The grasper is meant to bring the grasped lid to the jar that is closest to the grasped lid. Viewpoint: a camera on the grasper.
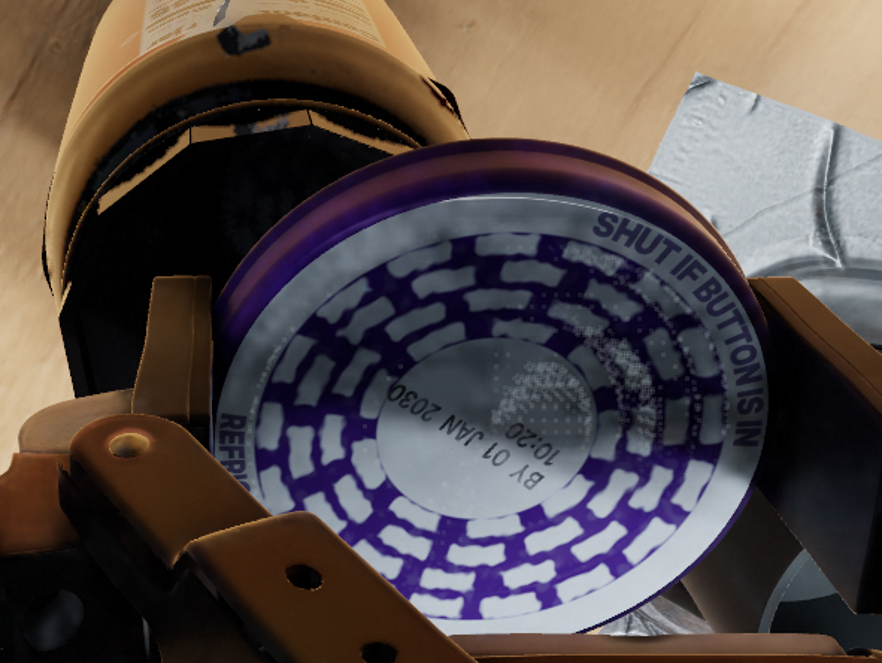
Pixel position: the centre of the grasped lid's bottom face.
(474, 395)
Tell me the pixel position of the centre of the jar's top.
(281, 338)
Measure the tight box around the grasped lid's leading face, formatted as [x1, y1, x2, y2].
[194, 136, 759, 611]
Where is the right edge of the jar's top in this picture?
(499, 279)
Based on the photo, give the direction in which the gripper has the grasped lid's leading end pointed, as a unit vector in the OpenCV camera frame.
[-0.01, -0.43, 0.90]
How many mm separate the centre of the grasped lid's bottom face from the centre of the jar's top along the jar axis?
23.3 mm
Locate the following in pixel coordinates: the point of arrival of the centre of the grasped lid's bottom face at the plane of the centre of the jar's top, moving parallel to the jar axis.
(440, 312)
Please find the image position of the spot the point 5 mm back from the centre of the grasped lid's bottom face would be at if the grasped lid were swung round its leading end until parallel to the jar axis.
(483, 415)
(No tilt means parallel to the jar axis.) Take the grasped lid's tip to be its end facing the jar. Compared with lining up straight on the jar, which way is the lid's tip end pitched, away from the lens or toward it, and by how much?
Toward the lens, 5°
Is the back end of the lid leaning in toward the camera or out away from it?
away
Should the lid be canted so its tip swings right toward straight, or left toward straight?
Left
